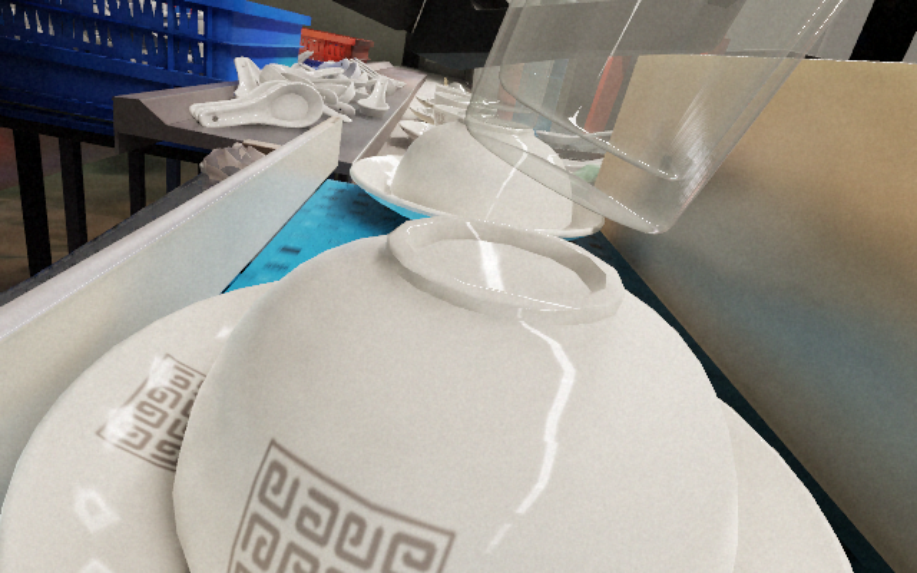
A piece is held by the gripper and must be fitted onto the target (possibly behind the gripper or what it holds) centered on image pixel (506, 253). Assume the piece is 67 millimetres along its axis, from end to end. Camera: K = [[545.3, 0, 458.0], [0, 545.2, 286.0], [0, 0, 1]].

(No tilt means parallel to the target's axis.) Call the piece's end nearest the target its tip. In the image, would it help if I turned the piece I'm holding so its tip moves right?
Yes

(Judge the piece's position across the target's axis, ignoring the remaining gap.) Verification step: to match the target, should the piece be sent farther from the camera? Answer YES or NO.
YES

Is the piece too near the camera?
Yes

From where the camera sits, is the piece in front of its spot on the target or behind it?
in front

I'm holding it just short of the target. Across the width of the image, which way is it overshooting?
To the right.

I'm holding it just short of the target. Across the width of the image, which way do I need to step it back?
To the left.

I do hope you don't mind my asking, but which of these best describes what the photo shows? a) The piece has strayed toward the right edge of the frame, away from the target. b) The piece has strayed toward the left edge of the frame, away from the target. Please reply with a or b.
a
